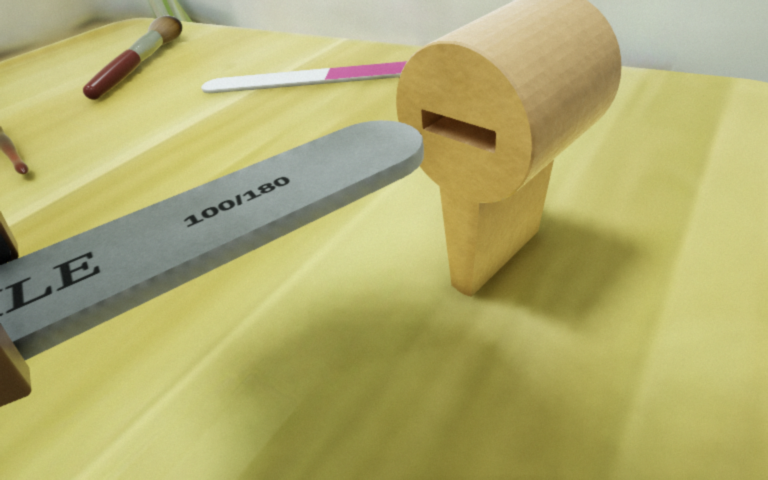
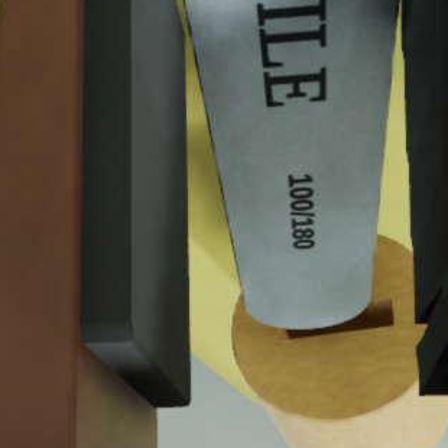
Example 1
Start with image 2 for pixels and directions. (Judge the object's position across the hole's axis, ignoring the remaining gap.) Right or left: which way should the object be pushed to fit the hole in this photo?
It should be pushed to the right.

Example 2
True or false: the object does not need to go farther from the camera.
False

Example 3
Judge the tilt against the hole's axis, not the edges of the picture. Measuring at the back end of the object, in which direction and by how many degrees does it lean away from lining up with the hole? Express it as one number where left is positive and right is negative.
-8°

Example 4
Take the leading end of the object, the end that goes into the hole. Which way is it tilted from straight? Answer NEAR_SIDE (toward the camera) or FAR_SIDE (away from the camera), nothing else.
FAR_SIDE

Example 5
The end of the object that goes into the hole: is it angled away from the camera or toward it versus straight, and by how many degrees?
Away from the camera, 4°
